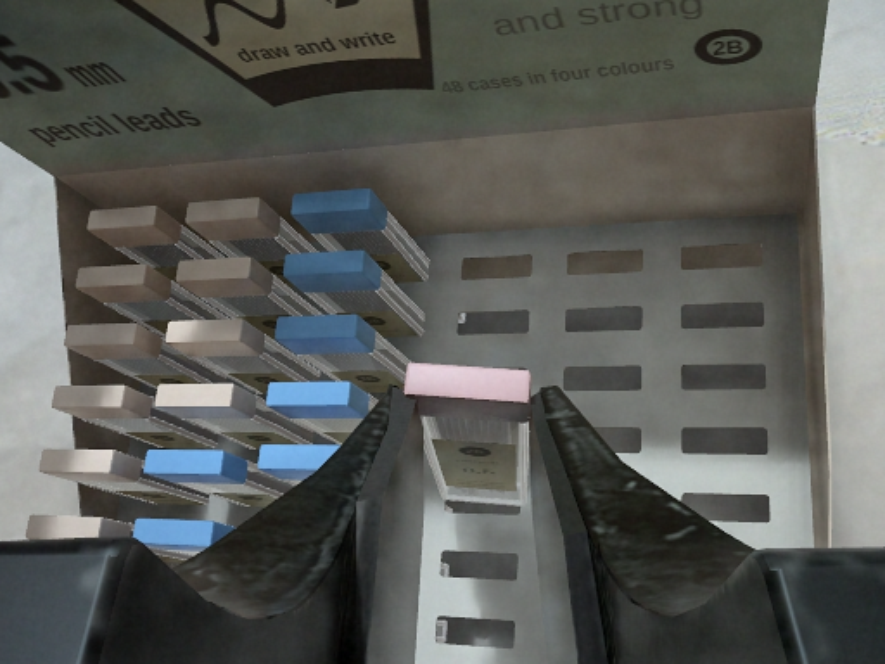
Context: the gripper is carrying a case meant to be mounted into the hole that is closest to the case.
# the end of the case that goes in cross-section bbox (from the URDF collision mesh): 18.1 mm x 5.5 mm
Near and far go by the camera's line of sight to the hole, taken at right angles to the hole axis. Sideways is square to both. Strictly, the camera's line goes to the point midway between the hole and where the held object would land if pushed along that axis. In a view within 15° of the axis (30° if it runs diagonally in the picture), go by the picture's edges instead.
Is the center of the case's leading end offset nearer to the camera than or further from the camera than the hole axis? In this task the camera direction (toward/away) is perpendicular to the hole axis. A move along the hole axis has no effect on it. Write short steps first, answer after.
Leading end at [484, 491], hole at [482, 500]
Gap along the axis ≈ 9.4 mm
Pushed straight in, it lands at [495, 498]
Its miss has a component of 10.0 px nearer to the camera
Scale that way ≈ 4.31 px/mm
Offset = 10.0 / 4.31 = 2.3 mm
Final answer: Nearer

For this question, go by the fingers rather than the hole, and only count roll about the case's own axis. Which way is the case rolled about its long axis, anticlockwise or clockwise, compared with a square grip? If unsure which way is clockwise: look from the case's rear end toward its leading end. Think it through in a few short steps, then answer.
Across its leading end, its midline runs from [442, 488] to [526, 494]
Square in the fingers, that would run from [442, 492] to [527, 490]
So it's rolled about 6° clockwise
Final answer: Clockwise

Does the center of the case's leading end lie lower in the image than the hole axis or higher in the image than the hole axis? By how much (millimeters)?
2.0 mm higher

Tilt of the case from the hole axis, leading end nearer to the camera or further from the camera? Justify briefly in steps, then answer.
Leading end at [484, 491]
50 mm back along its center line: [474, 426]
If it were straight, that would be at [407, 442]
The difference has a component of 46.5 px nearer to the camera
At about 5.56 px/mm, that's 46.5 / 5.56 = 8.4 mm
Its rear end leans asin(8.4 / 50) = 10° that way, so its leading end points further from the camera
Final answer: Further

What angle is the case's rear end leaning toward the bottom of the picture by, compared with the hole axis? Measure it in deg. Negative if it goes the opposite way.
-9

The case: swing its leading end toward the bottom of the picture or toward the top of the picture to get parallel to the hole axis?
Up
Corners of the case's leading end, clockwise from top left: [444, 475], [527, 482], [526, 507], [441, 500]
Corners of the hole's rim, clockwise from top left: [445, 486], [521, 488], [520, 515], [443, 513]
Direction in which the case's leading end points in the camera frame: [0.07, 0.37, 0.93]
